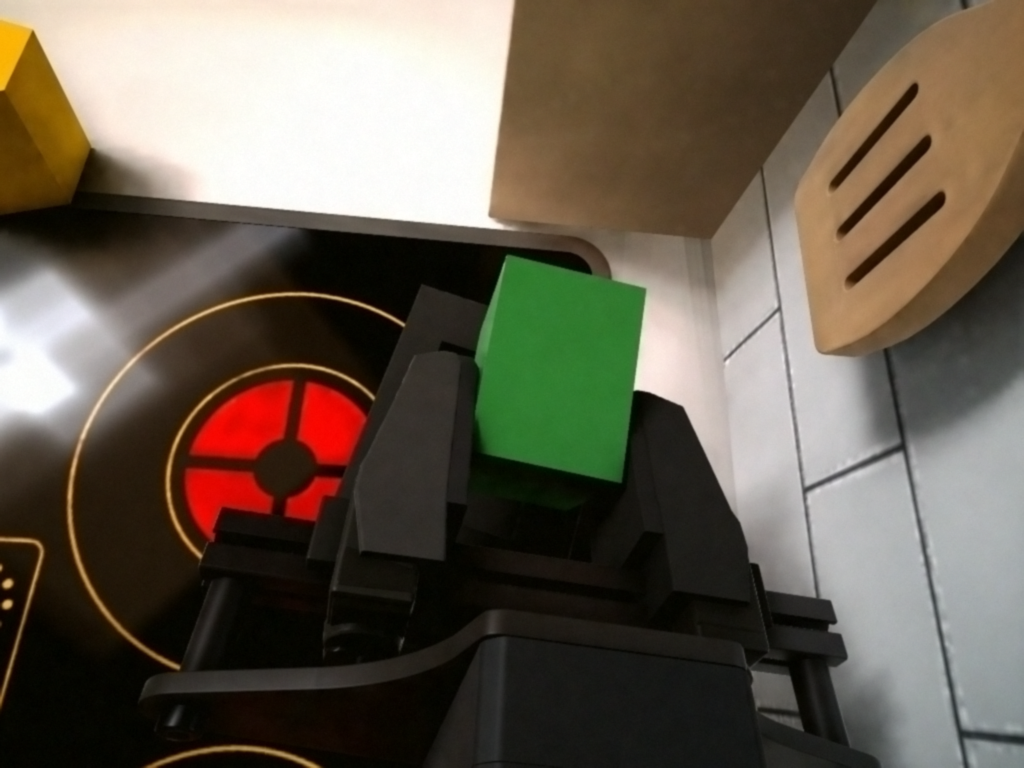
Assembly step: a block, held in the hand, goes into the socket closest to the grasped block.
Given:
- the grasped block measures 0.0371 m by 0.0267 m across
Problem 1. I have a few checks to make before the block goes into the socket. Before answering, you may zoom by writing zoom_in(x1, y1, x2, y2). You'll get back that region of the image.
zoom_in(310, 220, 700, 610)
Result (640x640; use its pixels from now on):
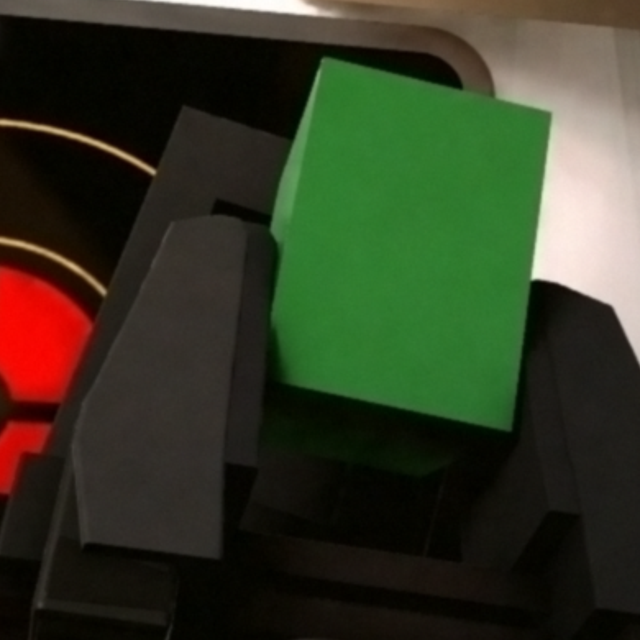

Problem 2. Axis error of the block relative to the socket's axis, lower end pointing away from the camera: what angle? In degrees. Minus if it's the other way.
+4

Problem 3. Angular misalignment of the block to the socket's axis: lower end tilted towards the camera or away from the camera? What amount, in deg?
4 deg away

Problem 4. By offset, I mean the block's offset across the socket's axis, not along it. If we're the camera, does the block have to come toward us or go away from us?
toward us

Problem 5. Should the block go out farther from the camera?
No

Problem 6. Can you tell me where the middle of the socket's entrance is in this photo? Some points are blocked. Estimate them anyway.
(272, 354)

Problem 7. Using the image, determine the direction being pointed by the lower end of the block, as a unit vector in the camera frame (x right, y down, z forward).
[-0.17, 0.29, 0.94]

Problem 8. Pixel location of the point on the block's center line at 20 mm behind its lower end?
(378, 285)

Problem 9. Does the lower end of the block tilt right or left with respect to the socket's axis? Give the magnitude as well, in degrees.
4 deg left

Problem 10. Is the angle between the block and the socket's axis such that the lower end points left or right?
left

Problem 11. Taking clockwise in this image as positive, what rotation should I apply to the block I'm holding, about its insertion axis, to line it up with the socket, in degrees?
+7°

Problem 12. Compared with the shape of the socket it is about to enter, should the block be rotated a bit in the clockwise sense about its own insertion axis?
Yes

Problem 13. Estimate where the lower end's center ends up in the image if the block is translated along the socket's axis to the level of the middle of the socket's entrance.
(343, 337)

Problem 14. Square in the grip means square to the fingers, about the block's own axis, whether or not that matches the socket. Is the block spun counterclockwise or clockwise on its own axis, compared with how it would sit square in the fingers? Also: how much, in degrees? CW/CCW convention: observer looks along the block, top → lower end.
3 deg clockwise

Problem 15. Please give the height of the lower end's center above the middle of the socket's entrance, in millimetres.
5.1

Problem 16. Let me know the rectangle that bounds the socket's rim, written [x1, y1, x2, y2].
[117, 198, 412, 527]

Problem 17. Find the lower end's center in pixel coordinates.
(348, 325)

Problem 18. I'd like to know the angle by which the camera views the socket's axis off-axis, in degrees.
19
